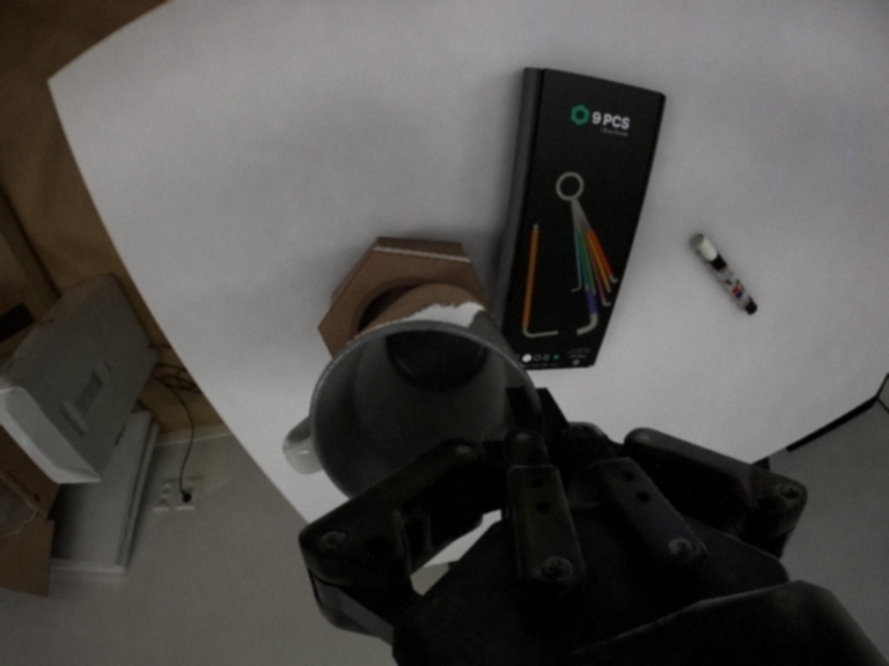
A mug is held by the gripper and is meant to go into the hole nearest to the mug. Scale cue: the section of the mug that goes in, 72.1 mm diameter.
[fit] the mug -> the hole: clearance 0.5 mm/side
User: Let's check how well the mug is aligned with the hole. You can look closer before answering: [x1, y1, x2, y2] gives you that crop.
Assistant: [280, 180, 580, 480]
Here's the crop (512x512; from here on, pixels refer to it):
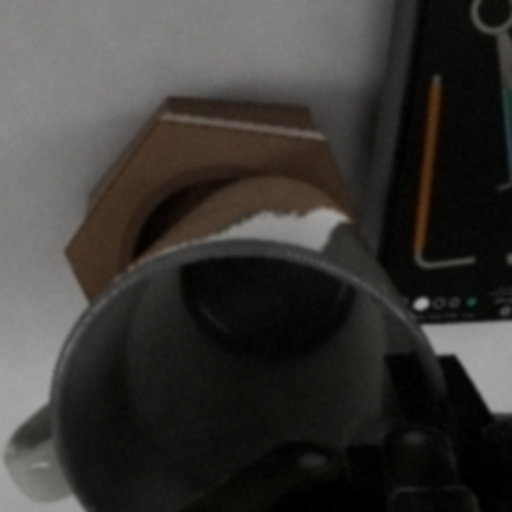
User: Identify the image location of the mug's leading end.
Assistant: (269, 270)
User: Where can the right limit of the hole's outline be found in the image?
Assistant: (318, 273)
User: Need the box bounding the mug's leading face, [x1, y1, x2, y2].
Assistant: [175, 176, 364, 357]
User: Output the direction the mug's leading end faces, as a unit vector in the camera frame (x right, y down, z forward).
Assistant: [0.02, -0.26, 0.96]
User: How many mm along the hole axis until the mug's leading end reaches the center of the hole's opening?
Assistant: Hard to tell at this size: about 8 to 37 mm. A closer look would help.
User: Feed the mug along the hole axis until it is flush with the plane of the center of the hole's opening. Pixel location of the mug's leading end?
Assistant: (268, 259)
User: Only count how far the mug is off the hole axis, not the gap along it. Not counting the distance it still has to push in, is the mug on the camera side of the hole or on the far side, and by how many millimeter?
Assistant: On the camera side, 5 mm.
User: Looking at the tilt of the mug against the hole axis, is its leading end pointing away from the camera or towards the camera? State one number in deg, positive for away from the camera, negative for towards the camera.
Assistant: 0
